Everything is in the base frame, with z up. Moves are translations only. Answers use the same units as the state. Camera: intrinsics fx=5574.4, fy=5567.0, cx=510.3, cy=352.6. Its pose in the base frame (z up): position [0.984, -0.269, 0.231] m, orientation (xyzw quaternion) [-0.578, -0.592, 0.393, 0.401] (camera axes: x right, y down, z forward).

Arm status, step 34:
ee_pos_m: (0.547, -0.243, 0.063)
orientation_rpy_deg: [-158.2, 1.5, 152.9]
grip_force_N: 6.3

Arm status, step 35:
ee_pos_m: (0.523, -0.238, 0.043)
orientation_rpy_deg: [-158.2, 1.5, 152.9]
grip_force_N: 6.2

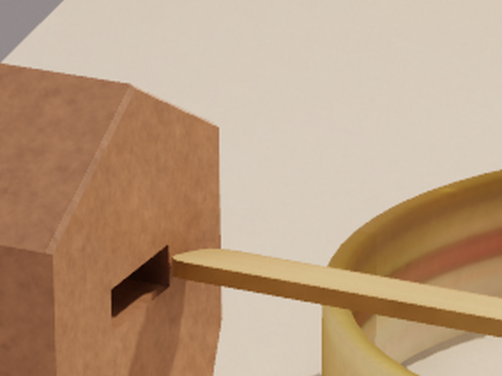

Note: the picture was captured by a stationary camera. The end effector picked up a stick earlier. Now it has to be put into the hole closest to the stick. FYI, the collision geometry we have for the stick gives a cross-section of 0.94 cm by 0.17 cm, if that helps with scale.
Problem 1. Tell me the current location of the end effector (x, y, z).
(0.523, -0.238, 0.043)

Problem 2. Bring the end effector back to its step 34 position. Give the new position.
(0.547, -0.243, 0.063)

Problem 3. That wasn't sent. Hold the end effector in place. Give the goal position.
(0.523, -0.238, 0.043)
